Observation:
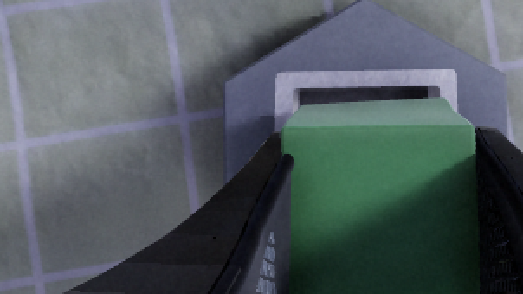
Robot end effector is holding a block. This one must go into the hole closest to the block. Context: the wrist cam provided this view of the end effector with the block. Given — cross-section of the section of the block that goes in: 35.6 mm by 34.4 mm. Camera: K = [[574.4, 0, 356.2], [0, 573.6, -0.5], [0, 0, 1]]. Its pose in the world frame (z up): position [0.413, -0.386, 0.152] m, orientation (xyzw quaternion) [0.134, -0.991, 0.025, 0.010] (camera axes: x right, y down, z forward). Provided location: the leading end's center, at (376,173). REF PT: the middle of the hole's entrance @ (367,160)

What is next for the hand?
Swing the block's back end 2° right, pivoting on its leading end. Shift the block 1.7 mm left and 1.4 mm toward the top of the picture. Then push it straight in.
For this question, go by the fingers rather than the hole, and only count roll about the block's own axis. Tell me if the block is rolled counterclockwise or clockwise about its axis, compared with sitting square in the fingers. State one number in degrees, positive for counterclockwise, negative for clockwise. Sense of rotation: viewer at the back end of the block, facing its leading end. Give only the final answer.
+2
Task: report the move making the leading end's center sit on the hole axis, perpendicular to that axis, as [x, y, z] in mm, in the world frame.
[2.0, -0.9, 0.0]
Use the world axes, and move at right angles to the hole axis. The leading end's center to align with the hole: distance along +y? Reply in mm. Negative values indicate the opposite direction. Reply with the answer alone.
-0.9
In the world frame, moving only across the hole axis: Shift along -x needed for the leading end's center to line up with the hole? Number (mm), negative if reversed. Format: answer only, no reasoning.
-2.0
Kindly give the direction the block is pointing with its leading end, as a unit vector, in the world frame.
[-0.04, -0.01, -1.00]
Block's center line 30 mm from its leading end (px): (379,215)
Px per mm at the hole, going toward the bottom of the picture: 4.1
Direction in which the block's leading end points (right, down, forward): [0.01, 0.05, 1.00]
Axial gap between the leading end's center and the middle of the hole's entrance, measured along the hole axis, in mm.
Can't tell exactly from nearly end-on: about 0 to 9 mm. A look from the side would help.
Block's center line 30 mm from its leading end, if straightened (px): (385,215)
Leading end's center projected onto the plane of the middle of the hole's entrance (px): (374,166)
